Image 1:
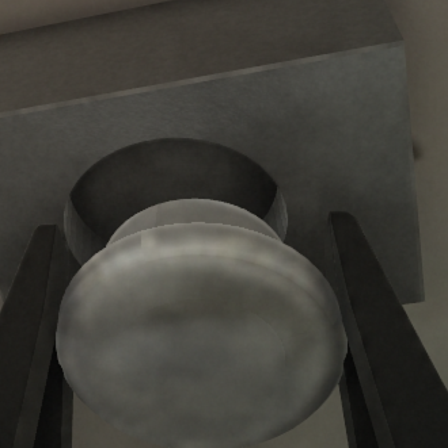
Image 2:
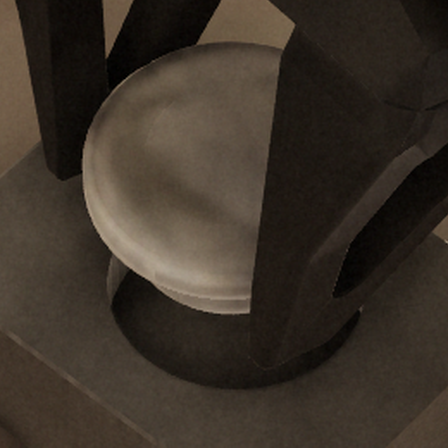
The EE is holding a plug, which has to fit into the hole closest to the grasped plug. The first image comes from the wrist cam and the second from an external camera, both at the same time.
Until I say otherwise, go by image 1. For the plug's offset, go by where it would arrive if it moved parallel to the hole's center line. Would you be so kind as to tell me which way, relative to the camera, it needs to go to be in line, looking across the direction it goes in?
Toward the camera
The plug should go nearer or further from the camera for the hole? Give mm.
Nearer, 1.6 mm.
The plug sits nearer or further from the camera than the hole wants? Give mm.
Further, 1.6 mm.
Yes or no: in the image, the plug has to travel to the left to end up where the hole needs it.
Yes
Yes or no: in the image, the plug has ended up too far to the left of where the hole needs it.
No
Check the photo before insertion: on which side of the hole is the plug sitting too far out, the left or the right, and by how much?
The right, 2.8 mm
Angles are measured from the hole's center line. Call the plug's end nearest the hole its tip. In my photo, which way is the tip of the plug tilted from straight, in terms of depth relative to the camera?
Away from the camera
